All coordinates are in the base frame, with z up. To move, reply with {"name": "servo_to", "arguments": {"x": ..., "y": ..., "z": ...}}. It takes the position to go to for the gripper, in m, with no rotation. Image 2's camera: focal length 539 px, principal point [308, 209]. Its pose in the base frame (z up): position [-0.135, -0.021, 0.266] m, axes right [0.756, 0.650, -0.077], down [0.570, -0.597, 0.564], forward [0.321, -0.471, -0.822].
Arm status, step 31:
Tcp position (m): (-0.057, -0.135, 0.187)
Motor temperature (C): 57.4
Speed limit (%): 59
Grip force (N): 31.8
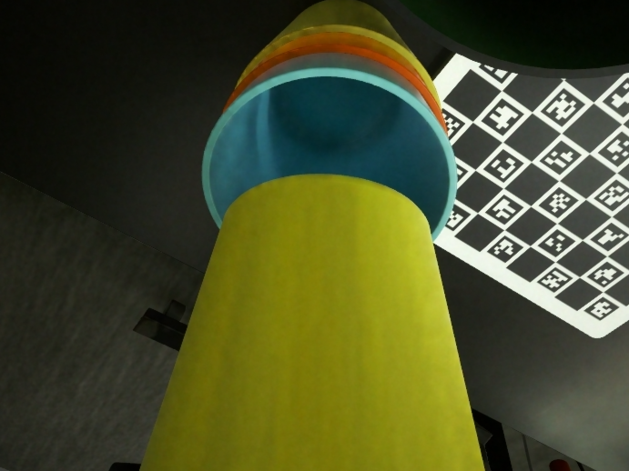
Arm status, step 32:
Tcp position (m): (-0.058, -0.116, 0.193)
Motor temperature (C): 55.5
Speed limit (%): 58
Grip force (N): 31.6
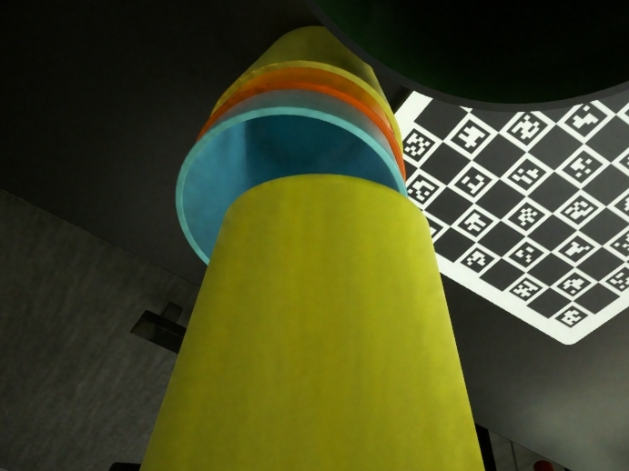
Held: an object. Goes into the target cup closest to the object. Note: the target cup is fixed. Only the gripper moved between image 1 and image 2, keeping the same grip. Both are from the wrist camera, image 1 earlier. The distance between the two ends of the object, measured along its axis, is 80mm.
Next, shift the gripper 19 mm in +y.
{"name": "servo_to", "arguments": {"x": -0.058, "y": -0.097, "z": 0.193}}
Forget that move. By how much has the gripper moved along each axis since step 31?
(-0.001, 0.019, 0.006)
